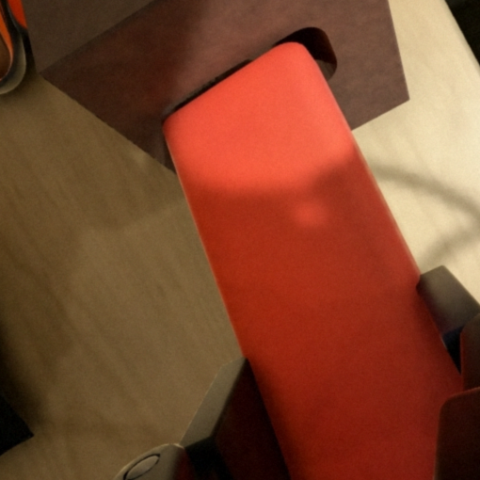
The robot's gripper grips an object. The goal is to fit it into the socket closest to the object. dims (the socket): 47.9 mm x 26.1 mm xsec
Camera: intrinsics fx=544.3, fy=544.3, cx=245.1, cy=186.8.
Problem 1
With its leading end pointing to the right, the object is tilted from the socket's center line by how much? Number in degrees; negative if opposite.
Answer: 1
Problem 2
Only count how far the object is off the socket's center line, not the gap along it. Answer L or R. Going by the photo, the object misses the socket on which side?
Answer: L
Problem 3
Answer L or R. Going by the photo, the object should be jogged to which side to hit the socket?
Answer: R
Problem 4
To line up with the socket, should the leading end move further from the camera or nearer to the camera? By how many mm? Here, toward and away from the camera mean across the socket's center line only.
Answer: Further, 2.3 mm
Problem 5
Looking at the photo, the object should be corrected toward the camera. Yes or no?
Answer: No
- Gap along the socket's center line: 1.7 mm
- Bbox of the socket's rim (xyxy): [149, 16, 342, 155]
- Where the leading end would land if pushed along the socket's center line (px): (237, 94)
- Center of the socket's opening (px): (250, 93)
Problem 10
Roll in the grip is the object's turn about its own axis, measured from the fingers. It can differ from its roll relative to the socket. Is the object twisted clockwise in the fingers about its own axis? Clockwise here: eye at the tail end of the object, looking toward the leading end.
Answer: No
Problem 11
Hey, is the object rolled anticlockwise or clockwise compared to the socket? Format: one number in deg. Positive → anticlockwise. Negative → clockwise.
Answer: 6
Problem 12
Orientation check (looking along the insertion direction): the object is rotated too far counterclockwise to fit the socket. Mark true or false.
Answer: True
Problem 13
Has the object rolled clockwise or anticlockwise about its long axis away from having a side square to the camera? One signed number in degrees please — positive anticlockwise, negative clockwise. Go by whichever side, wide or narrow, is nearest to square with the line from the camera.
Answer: 15
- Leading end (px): (240, 99)
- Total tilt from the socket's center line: 1 degree
